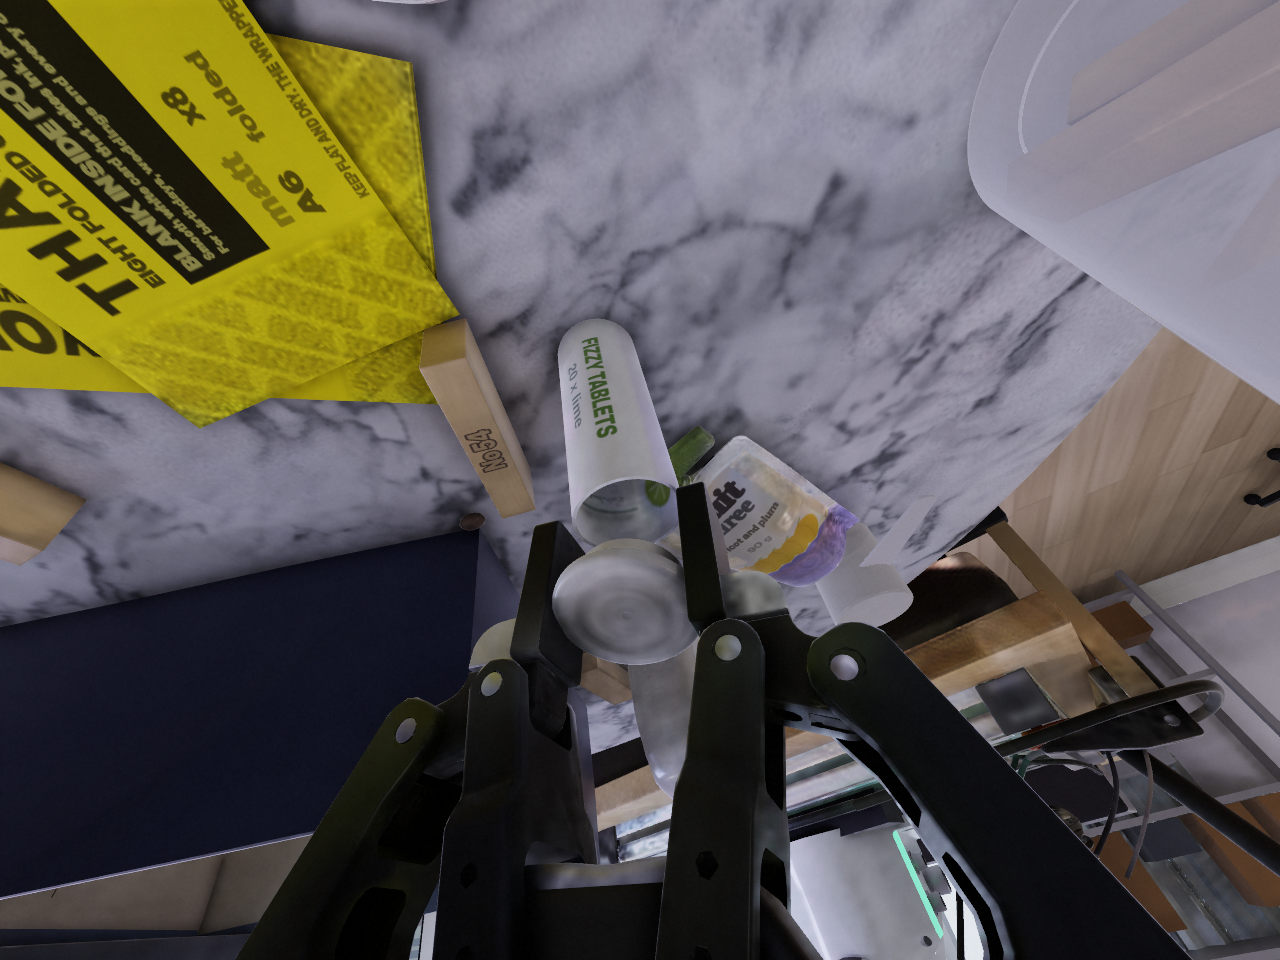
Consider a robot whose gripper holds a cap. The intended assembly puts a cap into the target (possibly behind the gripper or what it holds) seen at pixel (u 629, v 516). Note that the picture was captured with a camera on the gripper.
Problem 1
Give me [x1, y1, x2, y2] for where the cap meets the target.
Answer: [500, 440, 720, 660]
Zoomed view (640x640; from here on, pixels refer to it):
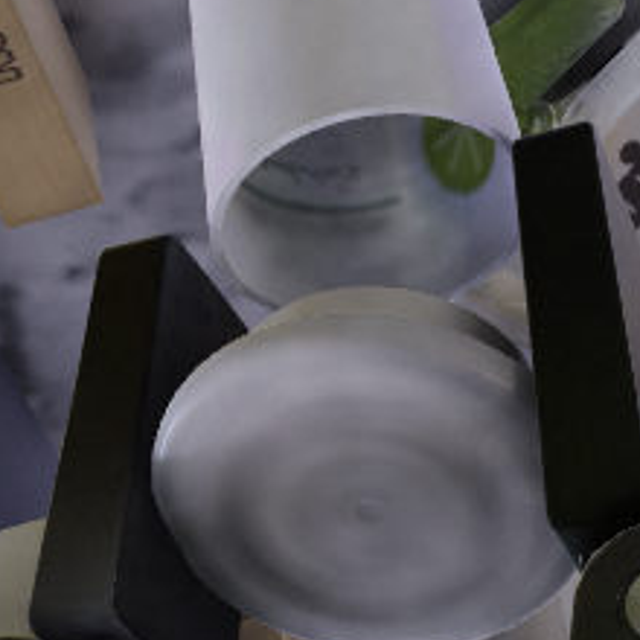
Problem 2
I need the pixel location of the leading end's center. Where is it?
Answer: (383, 414)
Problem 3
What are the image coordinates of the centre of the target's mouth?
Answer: (375, 222)
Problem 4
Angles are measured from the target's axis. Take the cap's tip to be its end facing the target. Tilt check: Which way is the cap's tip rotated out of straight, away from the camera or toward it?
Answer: The tip is rotated 16° away from the camera.
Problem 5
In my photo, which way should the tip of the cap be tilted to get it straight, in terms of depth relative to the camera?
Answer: Toward the camera
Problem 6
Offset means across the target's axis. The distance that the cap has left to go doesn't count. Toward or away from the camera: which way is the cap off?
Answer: Away from the camera
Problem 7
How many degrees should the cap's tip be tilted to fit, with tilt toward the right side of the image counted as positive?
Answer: -13°
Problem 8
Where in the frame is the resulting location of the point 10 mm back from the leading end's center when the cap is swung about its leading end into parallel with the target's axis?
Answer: (403, 521)
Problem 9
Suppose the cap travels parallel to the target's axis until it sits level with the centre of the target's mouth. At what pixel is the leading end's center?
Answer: (355, 264)
